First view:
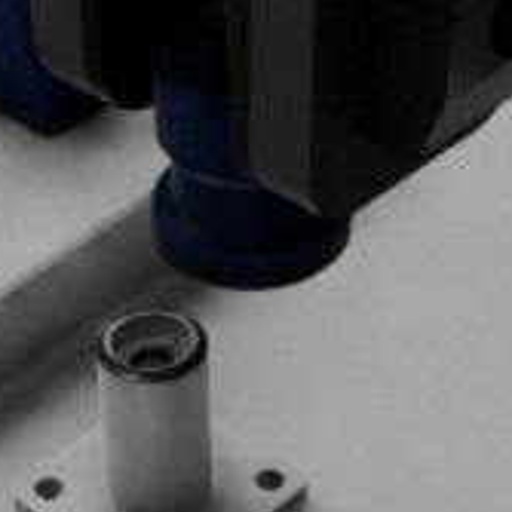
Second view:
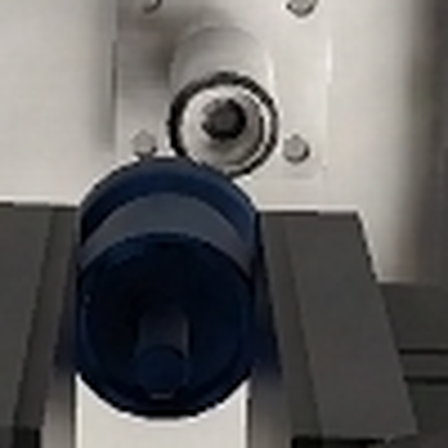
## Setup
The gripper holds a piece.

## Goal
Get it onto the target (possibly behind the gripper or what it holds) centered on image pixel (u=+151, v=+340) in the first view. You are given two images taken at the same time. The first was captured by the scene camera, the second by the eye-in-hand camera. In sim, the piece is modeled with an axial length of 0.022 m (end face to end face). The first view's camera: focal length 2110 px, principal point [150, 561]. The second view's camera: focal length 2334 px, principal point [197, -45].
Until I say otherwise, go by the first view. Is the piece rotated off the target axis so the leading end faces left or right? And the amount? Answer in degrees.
1° left

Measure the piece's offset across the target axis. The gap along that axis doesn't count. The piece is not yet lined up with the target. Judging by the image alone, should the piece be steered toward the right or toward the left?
Toward the left

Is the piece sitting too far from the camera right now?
Yes

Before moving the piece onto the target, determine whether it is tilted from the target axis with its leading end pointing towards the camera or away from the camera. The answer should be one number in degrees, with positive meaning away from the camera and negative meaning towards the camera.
0

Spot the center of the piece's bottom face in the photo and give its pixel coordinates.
[250, 231]

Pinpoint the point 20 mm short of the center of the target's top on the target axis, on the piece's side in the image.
[137, 113]

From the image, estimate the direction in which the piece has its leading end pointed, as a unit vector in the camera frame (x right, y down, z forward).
[0.03, 0.69, 0.72]

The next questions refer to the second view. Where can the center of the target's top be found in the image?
[223, 128]

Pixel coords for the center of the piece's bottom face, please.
[167, 249]

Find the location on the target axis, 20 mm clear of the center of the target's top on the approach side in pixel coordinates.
[226, 215]

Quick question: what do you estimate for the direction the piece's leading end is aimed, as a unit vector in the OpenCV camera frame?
[0.00, -0.23, 0.97]

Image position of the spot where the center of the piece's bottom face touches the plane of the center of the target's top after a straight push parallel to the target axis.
[168, 213]

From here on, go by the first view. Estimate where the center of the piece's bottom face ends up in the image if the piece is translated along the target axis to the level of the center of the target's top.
[252, 318]
